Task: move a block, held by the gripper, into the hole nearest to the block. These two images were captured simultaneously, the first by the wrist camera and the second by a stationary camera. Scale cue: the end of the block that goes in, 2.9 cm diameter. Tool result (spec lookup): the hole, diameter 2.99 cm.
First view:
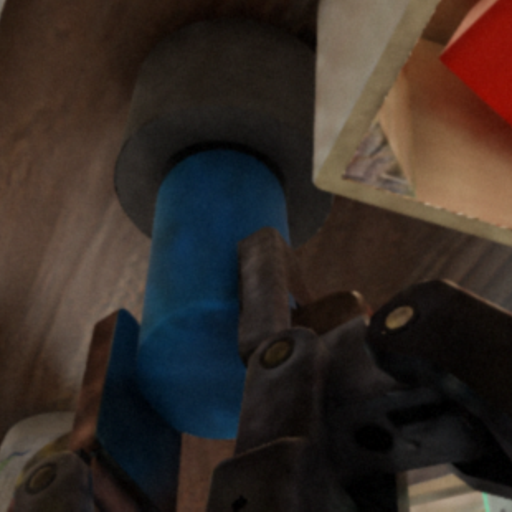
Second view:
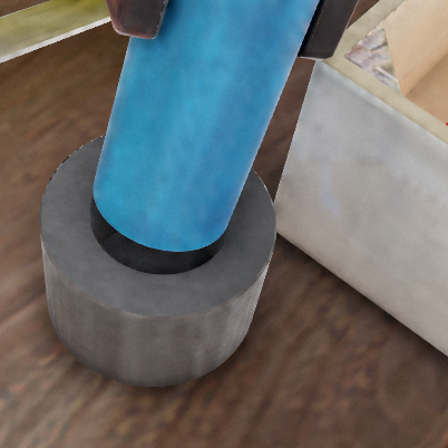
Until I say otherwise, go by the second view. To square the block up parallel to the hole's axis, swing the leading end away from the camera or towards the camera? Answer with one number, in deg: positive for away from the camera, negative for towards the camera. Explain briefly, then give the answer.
Leading end at [161, 202]
30 mm back along its center line: [200, 86]
If it were straight, that would be at [172, 104]
The difference has a component of 25.4 px away from the camera
At about 4.03 px/mm, that's 25.4 / 4.03 = 6.3 mm
Its back end leans asin(6.3 / 30) = 12° that way, so its leading end points towards the camera
So: 12
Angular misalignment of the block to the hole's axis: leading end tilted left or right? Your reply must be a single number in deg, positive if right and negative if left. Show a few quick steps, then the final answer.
Leading end at [161, 202]
30 mm back along its center line: [200, 86]
If it were straight, that would be at [172, 104]
The difference has a component of 26.8 px right
At about 5.52 px/mm, that's 26.8 / 5.52 = 4.9 mm
Its back end leans asin(4.9 / 30) = 9° that way, so its leading end points left
So: -9
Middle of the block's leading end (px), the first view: [220, 206]
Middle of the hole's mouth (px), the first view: [222, 190]
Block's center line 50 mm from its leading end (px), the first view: [220, 342]
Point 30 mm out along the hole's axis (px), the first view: [209, 290]
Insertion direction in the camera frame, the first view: [0.10, -0.65, 0.75]
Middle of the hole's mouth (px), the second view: [161, 214]
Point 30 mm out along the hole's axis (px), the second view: [170, 120]
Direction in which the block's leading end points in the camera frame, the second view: [-0.32, 0.69, 0.65]
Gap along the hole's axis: 4.7 mm
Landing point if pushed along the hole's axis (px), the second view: [160, 215]
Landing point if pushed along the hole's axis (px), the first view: [222, 191]
